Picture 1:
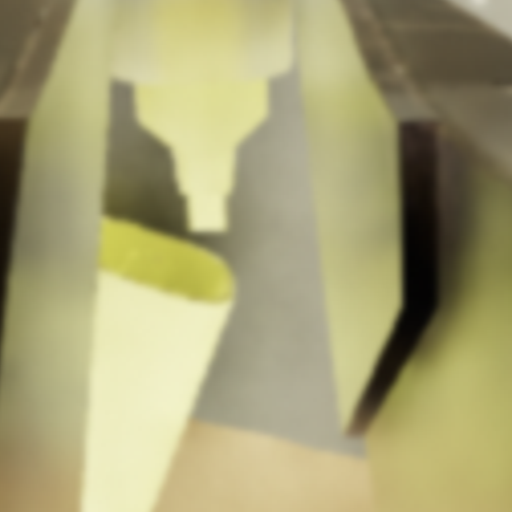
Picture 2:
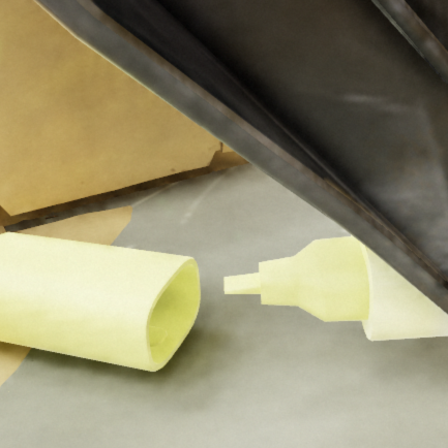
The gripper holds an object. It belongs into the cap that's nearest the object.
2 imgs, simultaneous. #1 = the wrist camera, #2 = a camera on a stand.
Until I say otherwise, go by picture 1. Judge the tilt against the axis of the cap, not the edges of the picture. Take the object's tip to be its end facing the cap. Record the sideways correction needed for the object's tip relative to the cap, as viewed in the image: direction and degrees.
Left, 21°
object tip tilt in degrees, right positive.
21
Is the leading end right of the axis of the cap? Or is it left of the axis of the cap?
right
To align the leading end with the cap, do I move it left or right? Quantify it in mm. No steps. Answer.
left, 5.3 mm
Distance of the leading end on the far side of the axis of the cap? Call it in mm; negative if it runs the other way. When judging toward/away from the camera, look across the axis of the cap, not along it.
-9.5
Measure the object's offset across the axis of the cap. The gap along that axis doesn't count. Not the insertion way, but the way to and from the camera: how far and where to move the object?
9.5 mm farther from the camera
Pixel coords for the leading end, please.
(207, 228)
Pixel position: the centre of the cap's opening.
(154, 258)
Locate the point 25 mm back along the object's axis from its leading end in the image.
(199, 44)
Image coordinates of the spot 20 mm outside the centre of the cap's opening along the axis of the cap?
(200, 130)
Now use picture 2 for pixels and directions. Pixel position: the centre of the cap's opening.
(175, 312)
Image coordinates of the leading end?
(224, 285)
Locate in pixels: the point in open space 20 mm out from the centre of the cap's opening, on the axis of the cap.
(279, 330)
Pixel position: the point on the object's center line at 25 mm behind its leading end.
(372, 276)
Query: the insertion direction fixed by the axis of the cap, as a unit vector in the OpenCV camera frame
[-0.95, -0.14, 0.28]
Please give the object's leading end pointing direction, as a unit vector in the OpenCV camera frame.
[-1.00, 0.06, -0.03]
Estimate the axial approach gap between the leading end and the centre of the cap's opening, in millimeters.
11.7 mm
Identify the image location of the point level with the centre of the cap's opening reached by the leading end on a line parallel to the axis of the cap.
(160, 275)
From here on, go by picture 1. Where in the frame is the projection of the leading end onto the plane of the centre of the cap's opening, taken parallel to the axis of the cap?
(178, 307)
